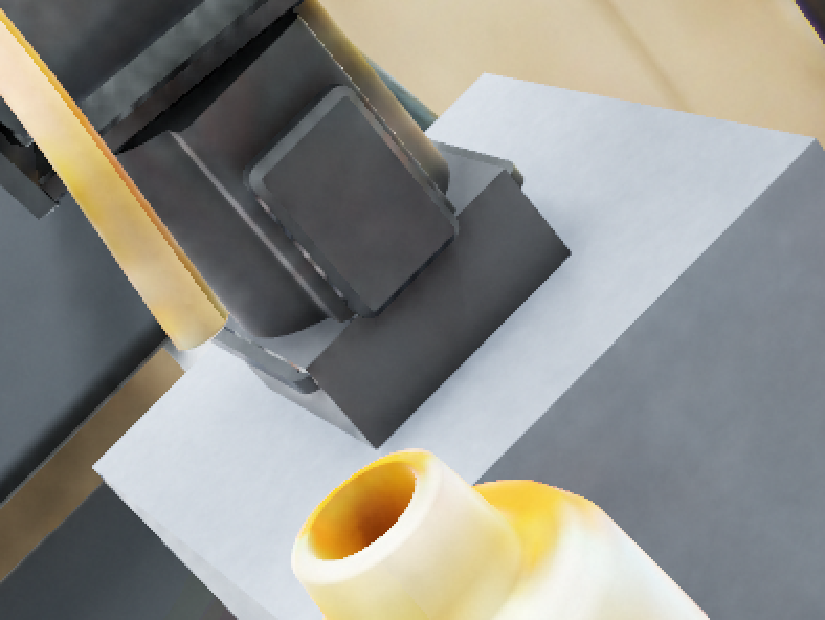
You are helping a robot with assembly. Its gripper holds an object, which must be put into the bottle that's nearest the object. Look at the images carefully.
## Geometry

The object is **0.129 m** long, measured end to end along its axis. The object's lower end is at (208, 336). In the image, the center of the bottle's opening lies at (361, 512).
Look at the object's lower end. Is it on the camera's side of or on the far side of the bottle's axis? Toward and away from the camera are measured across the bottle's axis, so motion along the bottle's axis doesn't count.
Far side
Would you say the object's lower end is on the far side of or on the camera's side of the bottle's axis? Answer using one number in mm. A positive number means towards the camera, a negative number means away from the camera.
-2.6
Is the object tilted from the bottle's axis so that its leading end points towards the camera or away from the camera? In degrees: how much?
9 degrees towards
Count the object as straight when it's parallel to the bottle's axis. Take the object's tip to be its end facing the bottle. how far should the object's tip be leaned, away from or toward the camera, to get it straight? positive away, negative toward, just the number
+9°
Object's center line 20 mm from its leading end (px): (88, 197)
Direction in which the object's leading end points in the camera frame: [0.65, 0.71, 0.26]
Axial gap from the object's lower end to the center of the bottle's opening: 27.2 mm
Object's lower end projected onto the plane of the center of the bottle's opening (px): (357, 501)
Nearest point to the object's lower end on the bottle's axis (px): (211, 346)
